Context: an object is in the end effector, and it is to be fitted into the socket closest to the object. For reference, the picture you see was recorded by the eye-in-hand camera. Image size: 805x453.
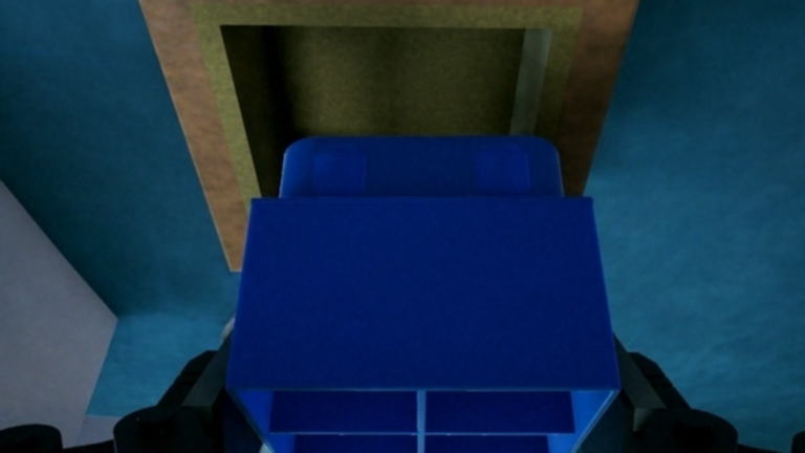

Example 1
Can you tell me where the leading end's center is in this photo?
[420, 211]
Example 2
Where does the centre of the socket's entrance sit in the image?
[388, 145]
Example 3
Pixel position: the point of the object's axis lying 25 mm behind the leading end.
[421, 307]
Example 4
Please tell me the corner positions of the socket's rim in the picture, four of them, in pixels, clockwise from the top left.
[219, 24], [553, 28], [514, 235], [269, 230]
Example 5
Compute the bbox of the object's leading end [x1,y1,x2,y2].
[278, 133, 564, 269]
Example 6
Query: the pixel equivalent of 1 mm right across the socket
4.2
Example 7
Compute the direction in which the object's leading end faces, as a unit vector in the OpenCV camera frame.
[0.01, -0.85, 0.52]
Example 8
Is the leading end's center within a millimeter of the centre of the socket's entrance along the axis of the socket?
no
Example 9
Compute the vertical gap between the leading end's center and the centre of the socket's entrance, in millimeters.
13.0
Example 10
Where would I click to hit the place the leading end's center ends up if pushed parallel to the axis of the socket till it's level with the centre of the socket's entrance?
[421, 171]
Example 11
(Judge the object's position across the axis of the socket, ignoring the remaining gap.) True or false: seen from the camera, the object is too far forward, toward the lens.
False
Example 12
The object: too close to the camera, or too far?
Too far
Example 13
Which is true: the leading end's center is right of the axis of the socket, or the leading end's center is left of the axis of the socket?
right
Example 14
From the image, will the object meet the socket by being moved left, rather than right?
Yes
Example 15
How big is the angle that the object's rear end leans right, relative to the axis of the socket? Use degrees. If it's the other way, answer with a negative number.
1
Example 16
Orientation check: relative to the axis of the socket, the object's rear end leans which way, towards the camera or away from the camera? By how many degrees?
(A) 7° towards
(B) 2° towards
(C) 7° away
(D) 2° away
C
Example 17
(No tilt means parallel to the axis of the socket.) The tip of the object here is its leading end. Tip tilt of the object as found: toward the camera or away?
As found, the tip is tilted 7° toward the camera.
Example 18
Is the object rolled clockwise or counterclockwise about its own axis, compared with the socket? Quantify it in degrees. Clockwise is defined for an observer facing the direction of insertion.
1° counterclockwise
